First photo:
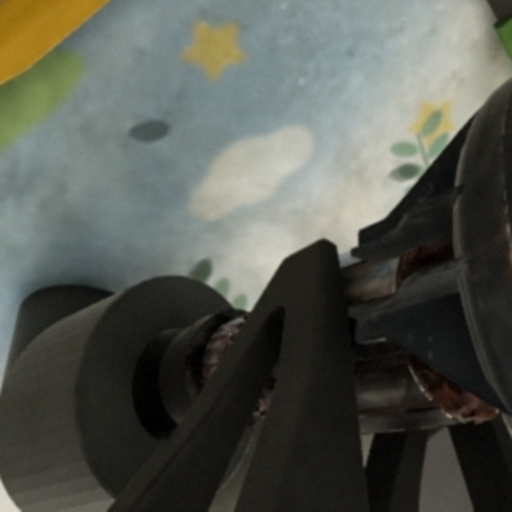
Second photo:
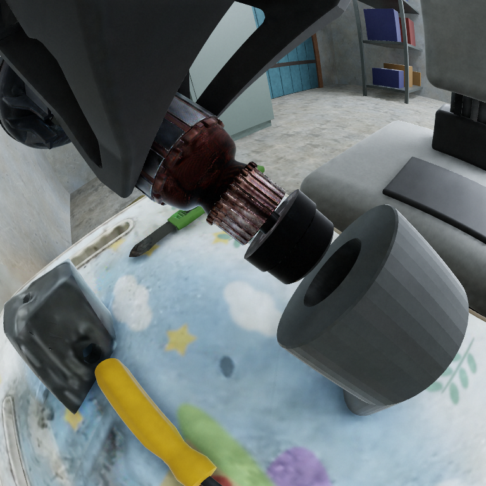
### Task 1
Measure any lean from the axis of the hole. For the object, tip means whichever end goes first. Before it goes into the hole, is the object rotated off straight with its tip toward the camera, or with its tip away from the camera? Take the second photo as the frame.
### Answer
It's rotated with its tip away from the camera.

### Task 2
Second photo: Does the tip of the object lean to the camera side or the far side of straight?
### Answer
It leans to the far side, by 9°.

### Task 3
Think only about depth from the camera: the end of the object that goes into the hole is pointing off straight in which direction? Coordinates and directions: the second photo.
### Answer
Away from the camera
